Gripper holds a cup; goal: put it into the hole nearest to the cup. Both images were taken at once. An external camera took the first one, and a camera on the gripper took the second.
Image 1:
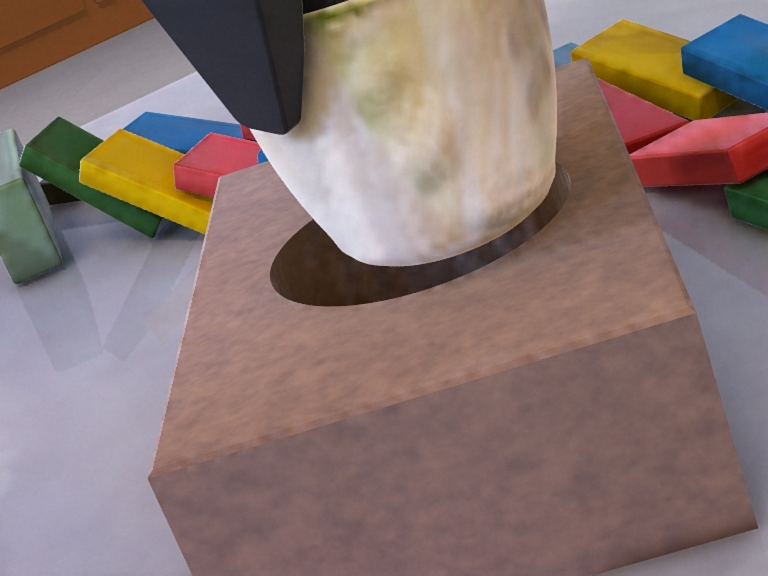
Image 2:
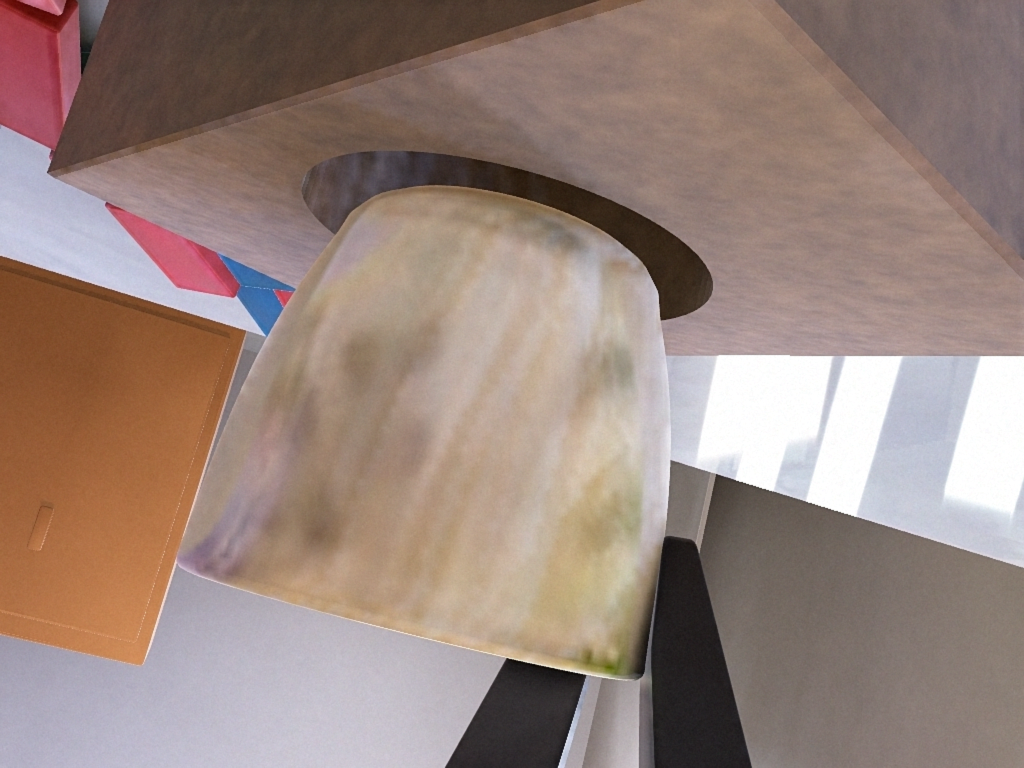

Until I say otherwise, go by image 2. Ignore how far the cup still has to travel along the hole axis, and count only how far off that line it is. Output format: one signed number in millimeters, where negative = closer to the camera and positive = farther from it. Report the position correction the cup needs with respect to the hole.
10.5
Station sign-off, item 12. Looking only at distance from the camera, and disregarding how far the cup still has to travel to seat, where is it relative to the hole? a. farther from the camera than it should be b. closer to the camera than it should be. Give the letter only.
b
